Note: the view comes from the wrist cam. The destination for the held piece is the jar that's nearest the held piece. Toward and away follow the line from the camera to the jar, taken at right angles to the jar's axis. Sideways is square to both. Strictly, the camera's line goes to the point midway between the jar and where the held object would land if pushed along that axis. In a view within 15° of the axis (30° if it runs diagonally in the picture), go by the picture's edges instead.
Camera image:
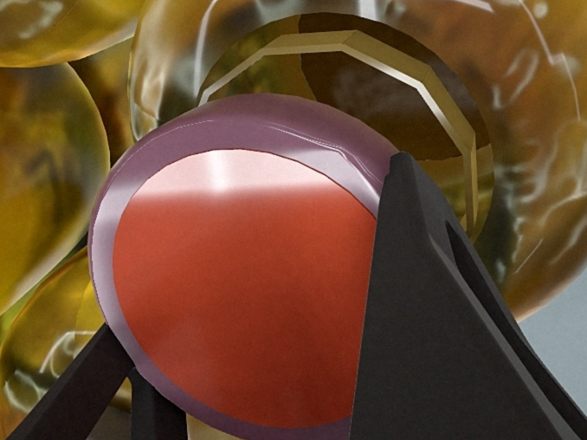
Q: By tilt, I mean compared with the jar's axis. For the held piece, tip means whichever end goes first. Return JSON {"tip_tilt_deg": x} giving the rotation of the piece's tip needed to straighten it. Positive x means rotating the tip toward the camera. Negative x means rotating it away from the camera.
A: {"tip_tilt_deg": 3.1}

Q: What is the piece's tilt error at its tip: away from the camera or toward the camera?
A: The tip is off by 3.1° away from the camera.

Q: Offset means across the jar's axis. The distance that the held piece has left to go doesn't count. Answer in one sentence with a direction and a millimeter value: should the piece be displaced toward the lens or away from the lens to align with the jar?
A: It should be displaced 16 mm toward the lens.
